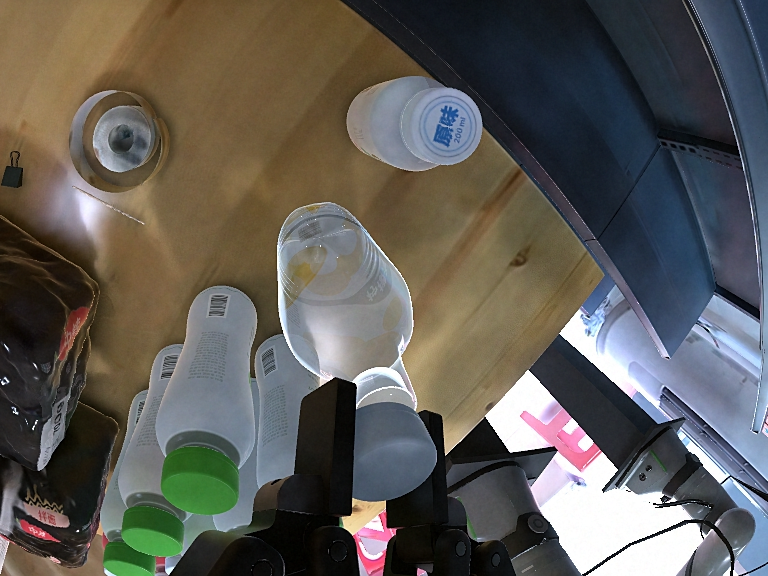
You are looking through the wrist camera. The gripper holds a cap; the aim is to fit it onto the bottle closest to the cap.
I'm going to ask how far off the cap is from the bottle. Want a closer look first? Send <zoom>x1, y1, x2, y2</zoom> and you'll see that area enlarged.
<zoom>210, 280, 430, 500</zoom>
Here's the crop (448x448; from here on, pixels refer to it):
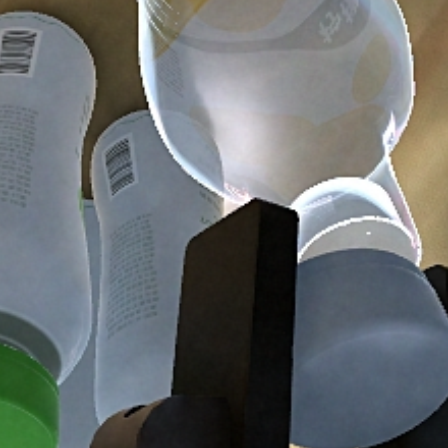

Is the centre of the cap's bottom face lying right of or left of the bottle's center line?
Left

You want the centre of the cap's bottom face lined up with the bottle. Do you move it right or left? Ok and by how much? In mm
Right, 5.9 mm

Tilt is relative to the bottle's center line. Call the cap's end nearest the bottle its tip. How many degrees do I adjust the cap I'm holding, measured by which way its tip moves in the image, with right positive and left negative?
2°

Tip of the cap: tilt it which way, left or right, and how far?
2° to the right

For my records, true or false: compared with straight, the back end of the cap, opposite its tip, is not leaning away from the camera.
True

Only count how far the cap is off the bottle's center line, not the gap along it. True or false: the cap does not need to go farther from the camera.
False

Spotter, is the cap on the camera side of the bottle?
Yes

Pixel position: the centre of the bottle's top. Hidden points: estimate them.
(355, 266)

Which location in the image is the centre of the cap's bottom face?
(337, 321)

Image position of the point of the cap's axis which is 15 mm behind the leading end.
(368, 395)

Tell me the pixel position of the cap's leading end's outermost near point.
(310, 256)

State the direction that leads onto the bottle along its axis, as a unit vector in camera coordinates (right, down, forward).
[-0.27, -0.43, 0.86]

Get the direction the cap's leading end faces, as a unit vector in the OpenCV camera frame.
[-0.29, -0.39, 0.87]

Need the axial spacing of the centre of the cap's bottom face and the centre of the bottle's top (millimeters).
16.9 mm

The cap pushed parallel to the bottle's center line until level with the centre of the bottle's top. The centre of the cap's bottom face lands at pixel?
(312, 248)

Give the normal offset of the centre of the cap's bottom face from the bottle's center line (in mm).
9.8 mm
